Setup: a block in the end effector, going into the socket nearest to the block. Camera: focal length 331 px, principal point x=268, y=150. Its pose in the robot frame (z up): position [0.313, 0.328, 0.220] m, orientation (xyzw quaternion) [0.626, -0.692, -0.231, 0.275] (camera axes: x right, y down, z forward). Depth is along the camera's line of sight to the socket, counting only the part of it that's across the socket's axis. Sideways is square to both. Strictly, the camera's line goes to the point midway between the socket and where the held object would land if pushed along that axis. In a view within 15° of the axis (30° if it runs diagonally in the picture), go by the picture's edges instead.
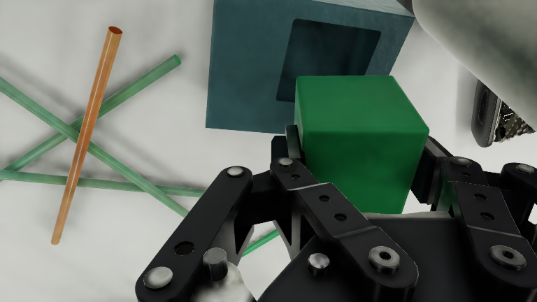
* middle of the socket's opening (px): x=325, y=68
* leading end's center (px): x=339, y=117
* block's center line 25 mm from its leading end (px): x=347, y=143
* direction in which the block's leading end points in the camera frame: [0.01, -0.61, 0.79]
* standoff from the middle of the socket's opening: 28.1 mm
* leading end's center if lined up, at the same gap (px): x=337, y=93
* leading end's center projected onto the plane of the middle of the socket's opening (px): x=327, y=90
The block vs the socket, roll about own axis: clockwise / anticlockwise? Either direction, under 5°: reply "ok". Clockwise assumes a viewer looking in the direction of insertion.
anticlockwise
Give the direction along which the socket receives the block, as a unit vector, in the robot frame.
[0.00, 0.00, -1.00]
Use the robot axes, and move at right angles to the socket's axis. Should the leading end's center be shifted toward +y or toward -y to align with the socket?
+y
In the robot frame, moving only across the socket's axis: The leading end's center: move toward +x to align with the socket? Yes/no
yes
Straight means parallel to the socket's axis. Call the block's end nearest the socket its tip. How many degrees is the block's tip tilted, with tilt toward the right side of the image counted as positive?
3.0°
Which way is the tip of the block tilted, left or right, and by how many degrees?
Right, 3.0 degrees
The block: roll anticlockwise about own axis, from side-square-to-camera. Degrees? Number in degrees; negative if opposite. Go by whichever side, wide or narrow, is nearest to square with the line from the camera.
-20.8
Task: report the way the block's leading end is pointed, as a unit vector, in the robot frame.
[-0.08, -0.09, -0.99]
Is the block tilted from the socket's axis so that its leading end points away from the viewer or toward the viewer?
away
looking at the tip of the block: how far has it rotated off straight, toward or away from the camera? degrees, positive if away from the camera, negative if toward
+6.6°
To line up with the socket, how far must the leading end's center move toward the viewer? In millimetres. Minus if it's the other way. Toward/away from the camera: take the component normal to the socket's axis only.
+14.6
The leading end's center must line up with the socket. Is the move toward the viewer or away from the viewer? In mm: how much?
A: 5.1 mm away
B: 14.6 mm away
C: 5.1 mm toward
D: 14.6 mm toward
D
